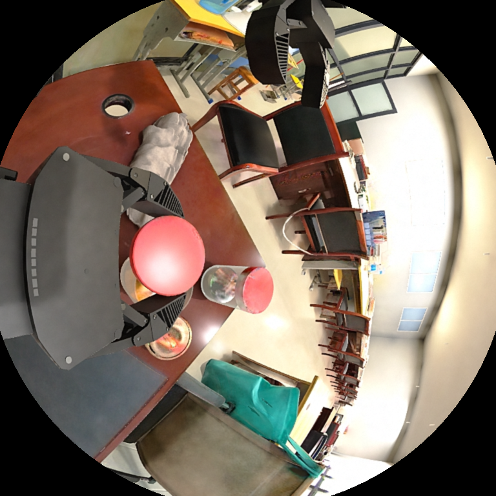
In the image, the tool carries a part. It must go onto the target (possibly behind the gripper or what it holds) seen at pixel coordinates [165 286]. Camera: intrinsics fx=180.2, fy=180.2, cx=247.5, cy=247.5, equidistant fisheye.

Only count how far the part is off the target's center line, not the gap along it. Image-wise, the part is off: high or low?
High
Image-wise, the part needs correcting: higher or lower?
Lower
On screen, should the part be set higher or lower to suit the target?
lower
